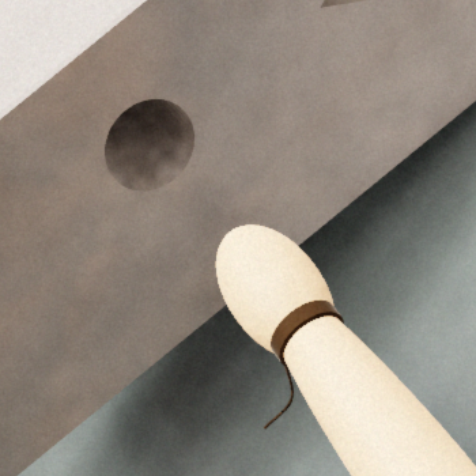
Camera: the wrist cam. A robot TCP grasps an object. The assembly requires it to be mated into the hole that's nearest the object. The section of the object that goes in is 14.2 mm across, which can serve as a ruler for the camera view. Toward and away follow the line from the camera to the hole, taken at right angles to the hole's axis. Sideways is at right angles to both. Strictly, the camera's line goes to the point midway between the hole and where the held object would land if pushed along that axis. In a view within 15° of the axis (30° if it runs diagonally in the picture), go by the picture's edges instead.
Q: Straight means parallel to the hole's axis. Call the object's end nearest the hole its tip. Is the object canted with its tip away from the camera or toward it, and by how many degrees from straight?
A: Tip toward the camera, 9°
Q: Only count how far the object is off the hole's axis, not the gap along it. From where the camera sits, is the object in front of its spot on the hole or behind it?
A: behind
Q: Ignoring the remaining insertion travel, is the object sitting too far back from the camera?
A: Yes.
